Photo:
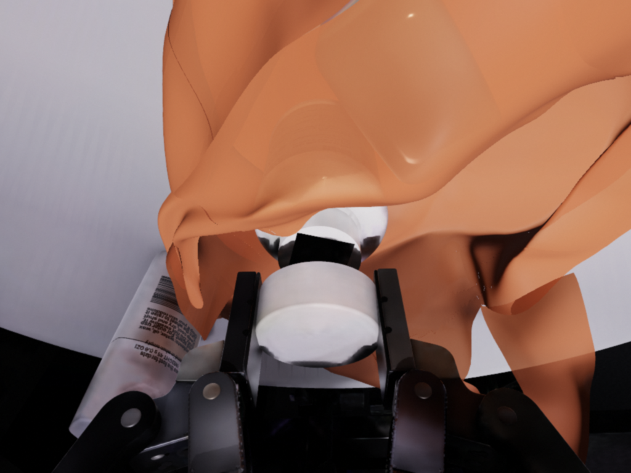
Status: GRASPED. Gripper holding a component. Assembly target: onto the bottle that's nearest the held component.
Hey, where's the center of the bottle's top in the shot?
(319, 259)
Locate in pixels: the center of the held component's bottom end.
(318, 298)
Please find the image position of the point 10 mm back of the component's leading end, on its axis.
(318, 325)
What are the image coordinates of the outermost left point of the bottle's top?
(277, 258)
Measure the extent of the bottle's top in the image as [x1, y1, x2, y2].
[277, 225, 361, 289]
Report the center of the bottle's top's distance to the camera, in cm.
15.5 cm
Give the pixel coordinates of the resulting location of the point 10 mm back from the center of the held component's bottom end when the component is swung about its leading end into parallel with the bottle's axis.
(318, 321)
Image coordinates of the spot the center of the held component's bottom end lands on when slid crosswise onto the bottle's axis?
(318, 297)
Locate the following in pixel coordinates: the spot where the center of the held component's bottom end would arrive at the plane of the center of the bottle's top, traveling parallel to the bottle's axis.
(319, 260)
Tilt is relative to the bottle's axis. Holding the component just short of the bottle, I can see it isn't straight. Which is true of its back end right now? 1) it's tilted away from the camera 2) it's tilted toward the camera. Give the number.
1
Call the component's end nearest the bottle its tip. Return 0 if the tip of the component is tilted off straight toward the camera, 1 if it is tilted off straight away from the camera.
0
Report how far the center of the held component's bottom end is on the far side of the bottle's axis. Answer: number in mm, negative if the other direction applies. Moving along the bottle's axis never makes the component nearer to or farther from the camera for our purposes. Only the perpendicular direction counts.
0
